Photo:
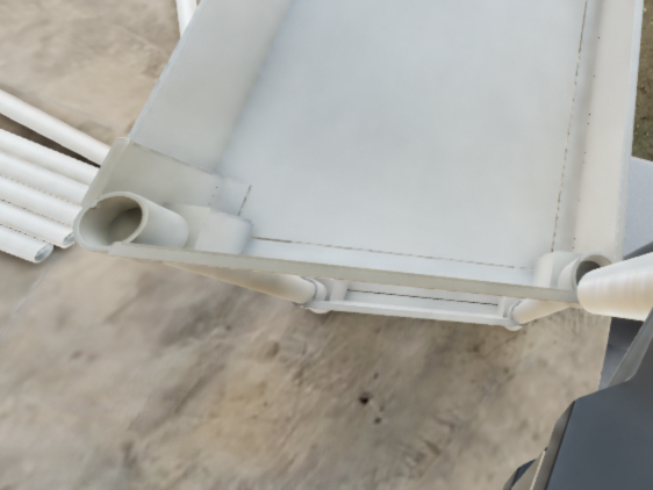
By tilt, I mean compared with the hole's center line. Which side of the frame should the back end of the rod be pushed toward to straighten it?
Right
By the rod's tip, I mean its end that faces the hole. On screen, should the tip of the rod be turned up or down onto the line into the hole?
down
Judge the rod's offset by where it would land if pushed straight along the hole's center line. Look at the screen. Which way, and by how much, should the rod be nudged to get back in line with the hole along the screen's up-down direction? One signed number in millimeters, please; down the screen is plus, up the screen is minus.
-6.2 mm
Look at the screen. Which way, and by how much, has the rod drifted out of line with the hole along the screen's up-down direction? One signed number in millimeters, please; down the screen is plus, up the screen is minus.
+6.2 mm
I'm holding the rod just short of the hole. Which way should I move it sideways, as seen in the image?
Right.
